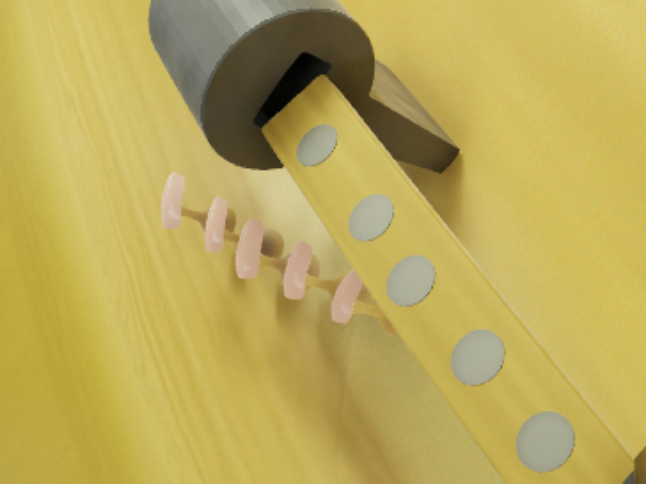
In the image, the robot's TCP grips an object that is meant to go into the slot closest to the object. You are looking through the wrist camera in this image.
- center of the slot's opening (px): (291, 93)
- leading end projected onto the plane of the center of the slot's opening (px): (295, 103)
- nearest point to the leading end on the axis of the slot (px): (295, 99)
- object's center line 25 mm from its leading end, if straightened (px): (348, 176)
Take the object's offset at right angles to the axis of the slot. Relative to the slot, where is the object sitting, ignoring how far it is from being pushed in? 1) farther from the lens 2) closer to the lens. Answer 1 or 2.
1
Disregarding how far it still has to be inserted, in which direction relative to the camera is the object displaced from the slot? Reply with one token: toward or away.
away
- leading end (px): (299, 109)
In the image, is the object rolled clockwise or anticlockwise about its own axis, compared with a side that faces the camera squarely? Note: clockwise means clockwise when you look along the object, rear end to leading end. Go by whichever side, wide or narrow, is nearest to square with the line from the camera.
anticlockwise
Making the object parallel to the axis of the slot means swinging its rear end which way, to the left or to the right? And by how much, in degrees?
0°
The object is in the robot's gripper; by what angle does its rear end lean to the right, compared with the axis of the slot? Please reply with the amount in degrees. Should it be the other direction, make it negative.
0
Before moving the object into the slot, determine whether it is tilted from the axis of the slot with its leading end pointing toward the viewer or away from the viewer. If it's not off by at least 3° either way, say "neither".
neither
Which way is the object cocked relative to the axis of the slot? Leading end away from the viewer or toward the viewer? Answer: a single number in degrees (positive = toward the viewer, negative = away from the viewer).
-2
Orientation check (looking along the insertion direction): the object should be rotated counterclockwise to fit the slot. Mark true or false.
True
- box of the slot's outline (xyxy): [249, 50, 333, 135]
